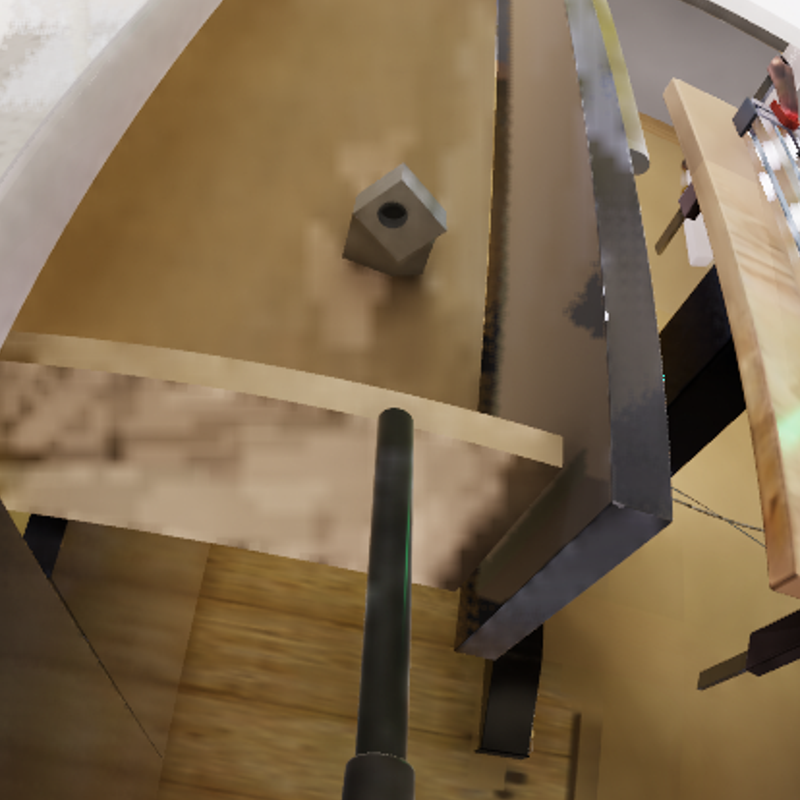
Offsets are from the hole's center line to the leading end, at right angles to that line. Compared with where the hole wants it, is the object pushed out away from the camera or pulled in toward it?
Pulled in
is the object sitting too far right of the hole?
yes
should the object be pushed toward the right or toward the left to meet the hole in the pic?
toward the left
